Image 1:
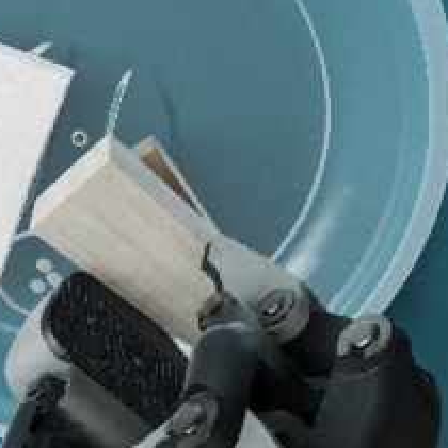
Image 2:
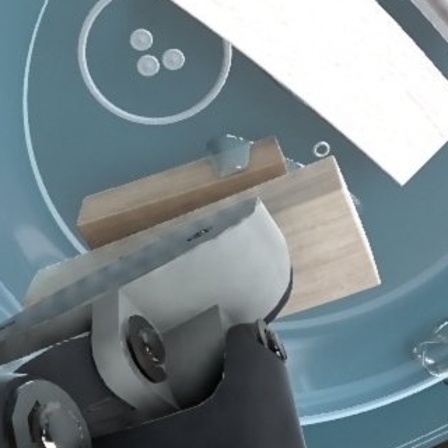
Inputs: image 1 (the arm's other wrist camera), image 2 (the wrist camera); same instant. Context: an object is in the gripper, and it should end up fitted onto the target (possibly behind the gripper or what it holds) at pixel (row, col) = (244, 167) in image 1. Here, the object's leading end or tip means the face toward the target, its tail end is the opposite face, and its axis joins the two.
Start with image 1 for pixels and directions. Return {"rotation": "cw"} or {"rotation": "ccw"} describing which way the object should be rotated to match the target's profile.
{"rotation": "cw"}
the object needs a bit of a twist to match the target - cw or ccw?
cw
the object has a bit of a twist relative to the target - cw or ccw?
ccw
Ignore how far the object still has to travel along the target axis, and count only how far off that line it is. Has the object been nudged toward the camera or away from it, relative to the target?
Away from it
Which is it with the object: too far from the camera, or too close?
Too far from the camera, 1 mm.
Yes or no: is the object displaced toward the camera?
No
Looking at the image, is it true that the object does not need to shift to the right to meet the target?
Yes
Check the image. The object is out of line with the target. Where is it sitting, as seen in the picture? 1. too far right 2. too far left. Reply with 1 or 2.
1
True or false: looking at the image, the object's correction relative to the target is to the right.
False
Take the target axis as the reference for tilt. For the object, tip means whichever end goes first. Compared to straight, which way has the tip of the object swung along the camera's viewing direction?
Toward the camera
